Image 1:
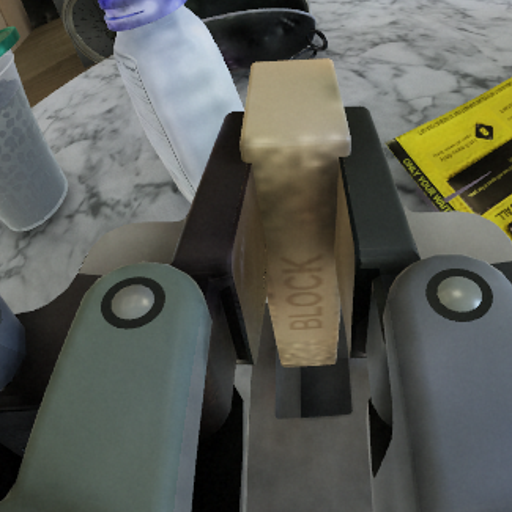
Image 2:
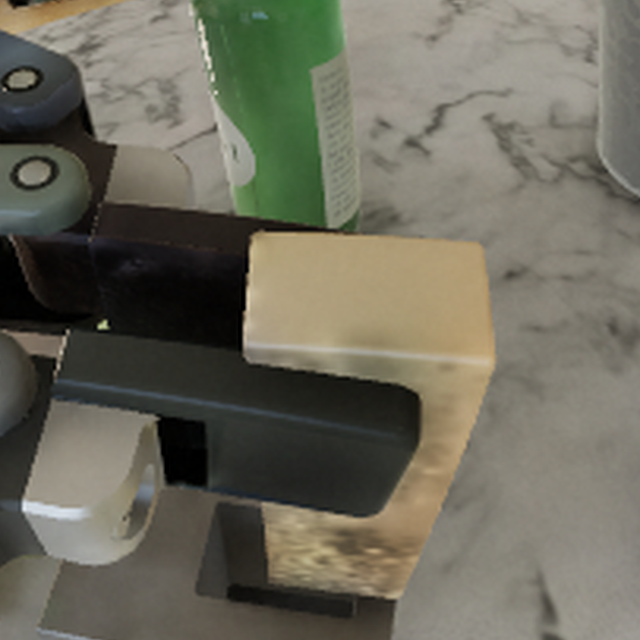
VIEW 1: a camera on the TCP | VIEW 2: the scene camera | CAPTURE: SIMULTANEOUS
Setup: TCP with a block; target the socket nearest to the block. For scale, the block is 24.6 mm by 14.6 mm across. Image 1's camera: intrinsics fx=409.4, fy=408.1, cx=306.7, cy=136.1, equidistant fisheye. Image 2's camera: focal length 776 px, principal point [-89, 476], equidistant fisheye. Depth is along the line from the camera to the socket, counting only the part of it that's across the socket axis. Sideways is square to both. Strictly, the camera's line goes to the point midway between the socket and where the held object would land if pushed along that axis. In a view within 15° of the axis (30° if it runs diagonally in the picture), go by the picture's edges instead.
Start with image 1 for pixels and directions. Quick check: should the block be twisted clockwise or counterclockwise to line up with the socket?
clockwise
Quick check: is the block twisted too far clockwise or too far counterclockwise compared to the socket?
counterclockwise
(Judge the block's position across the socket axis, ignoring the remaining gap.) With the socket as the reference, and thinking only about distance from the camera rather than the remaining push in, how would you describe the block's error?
Further from the camera than the target
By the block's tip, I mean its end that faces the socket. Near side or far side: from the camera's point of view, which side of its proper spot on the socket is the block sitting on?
Far side
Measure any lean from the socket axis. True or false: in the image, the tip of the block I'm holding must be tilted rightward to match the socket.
True
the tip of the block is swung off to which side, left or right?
left
